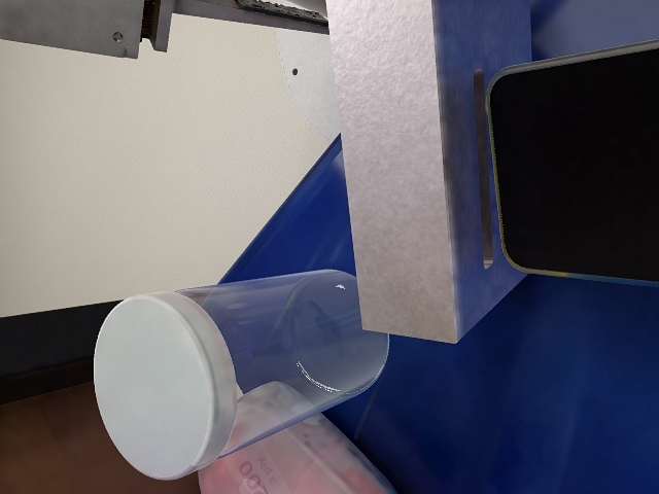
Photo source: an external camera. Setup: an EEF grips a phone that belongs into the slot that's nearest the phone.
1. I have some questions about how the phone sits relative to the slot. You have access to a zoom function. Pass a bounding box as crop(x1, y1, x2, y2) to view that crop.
crop(259, 10, 659, 410)
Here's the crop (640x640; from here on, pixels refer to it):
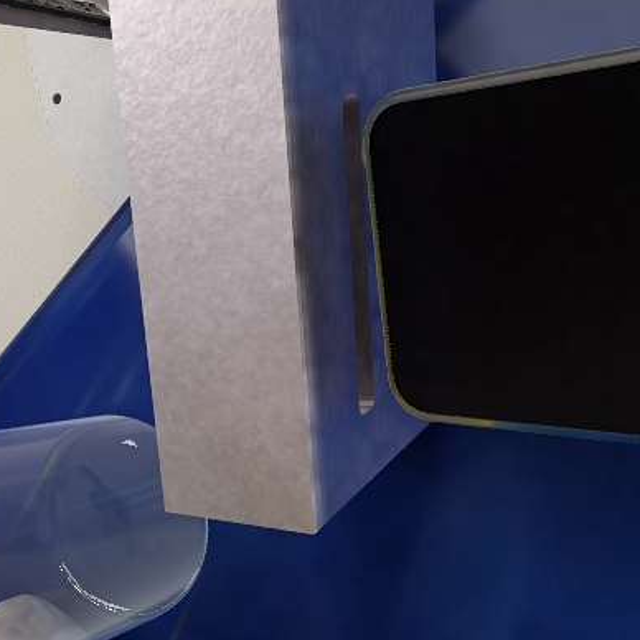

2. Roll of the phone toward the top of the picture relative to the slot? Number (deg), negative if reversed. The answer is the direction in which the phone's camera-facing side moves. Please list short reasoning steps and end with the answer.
Across its leading end, its midline runs from (368, 120) to (396, 393)
Matched to the slot, that would run from (369, 119) to (395, 393)
So it's rolled about 1° toward the bottom of the picture
Final answer: -1

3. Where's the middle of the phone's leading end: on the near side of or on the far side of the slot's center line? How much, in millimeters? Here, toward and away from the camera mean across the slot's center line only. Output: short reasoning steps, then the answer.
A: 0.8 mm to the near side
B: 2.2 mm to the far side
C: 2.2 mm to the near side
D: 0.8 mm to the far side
Leading end at (382, 260), slot at (359, 259)
Gap along the axis ≈ 7.1 mm
Pushed straight in, it lands at (356, 261)
Its miss has a component of 3.2 px to the near side
Scale that way ≈ 1.47 px/mm
Offset = 3.2 / 1.47 = 2.2 mm
Final answer: C

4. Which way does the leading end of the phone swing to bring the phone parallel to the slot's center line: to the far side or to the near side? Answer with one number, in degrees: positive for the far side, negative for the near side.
-14

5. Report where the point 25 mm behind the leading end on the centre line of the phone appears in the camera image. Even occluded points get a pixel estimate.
(474, 258)

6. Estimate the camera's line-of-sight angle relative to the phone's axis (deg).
56°

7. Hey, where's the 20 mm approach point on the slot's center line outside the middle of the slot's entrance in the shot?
(437, 257)

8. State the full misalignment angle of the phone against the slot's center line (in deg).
14°
